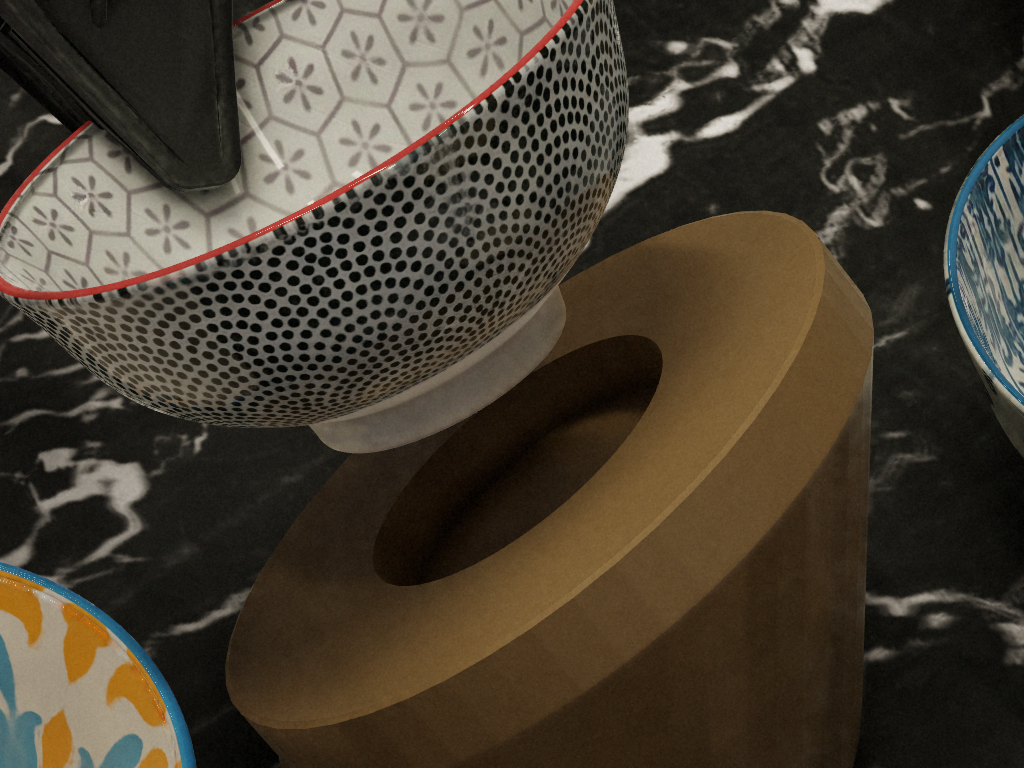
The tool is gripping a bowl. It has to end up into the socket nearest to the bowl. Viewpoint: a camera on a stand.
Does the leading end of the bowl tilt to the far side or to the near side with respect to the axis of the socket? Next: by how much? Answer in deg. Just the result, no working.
3° to the far side
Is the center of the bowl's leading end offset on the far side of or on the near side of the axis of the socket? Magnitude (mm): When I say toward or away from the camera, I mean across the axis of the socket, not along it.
0.2 mm to the near side
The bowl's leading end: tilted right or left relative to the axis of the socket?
left
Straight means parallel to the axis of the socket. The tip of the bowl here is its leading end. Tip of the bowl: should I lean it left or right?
Right.
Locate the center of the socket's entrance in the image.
(515, 458)
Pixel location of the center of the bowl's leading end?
(444, 374)
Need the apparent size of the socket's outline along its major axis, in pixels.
362
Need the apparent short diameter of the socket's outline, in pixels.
125
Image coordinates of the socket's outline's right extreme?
(655, 342)
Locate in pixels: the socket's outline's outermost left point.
(376, 574)
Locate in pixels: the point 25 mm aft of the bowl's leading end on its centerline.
(377, 256)
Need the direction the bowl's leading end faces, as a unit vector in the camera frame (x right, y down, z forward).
[0.45, 0.81, 0.37]
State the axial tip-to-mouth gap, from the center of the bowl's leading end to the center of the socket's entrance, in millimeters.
20.6
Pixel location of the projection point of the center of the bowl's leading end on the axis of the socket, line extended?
(445, 373)
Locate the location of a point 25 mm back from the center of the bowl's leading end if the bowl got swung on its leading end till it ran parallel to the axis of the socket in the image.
(356, 268)
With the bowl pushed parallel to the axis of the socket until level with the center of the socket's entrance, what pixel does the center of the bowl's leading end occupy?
(515, 459)
